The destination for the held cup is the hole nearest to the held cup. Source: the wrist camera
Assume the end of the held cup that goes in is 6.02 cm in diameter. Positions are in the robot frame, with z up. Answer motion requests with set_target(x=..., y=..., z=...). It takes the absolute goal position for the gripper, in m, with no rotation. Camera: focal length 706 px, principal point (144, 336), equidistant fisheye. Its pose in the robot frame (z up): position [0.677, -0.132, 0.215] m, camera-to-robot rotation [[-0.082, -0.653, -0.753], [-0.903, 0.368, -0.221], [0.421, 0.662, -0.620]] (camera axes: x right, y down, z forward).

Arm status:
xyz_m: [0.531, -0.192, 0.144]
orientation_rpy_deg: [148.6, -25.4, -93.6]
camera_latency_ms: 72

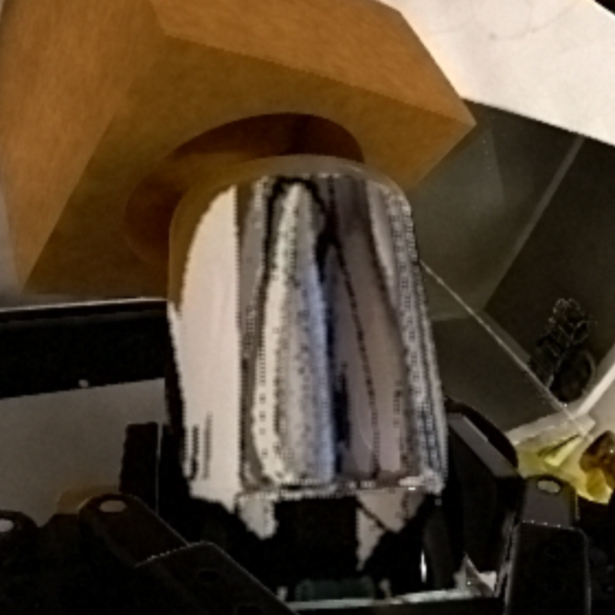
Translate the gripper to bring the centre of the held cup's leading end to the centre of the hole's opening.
set_target(x=0.525, y=-0.187, z=0.132)
